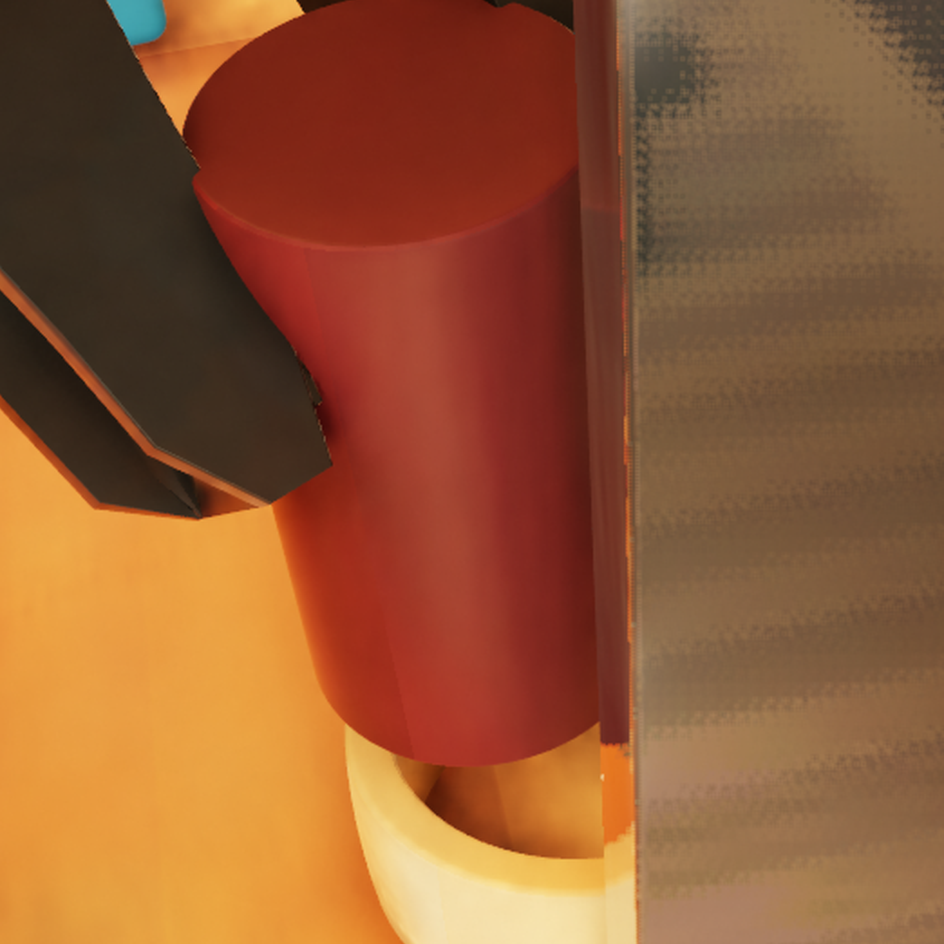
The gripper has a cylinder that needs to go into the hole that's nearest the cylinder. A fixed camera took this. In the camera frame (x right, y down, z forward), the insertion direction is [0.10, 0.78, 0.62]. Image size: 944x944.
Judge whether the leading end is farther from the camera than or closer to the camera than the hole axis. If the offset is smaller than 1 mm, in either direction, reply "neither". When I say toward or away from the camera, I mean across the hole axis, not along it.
neither
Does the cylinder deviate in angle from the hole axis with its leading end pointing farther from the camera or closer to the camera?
Farther
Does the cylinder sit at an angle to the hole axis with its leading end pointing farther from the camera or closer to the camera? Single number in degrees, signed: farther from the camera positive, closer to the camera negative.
+6
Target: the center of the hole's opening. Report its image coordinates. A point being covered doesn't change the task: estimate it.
[588, 701]
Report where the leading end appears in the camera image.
[482, 630]
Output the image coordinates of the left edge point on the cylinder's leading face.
[312, 654]
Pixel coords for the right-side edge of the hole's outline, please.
[787, 673]
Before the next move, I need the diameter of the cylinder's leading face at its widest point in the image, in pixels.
343
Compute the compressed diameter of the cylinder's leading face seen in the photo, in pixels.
260
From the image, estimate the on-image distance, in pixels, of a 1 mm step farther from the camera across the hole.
8.7
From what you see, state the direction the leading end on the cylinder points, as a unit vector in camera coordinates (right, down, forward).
[0.09, 0.70, 0.70]
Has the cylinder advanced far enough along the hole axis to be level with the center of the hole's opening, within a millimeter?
No
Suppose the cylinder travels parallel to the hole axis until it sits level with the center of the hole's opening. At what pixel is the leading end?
[495, 715]
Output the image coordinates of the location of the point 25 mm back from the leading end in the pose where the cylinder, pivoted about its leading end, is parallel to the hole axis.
[442, 378]
